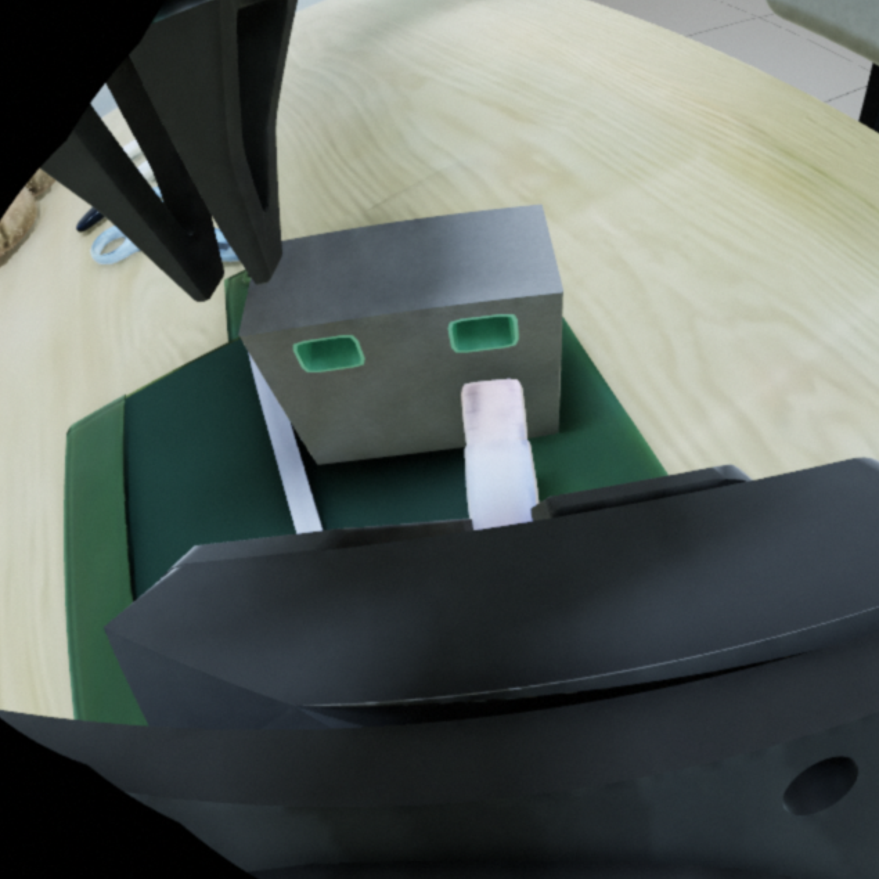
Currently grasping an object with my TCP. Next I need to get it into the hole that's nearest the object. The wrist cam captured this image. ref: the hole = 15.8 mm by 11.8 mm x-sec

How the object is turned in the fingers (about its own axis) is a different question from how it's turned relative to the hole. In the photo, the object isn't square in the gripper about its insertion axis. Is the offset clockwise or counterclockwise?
Clockwise
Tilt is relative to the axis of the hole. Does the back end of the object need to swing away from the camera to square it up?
Yes
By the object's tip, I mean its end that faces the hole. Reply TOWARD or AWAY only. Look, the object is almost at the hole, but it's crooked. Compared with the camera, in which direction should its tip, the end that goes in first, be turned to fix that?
TOWARD
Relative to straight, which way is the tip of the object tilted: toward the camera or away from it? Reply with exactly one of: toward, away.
away
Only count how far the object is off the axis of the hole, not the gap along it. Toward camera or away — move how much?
4.3 mm toward the camera.
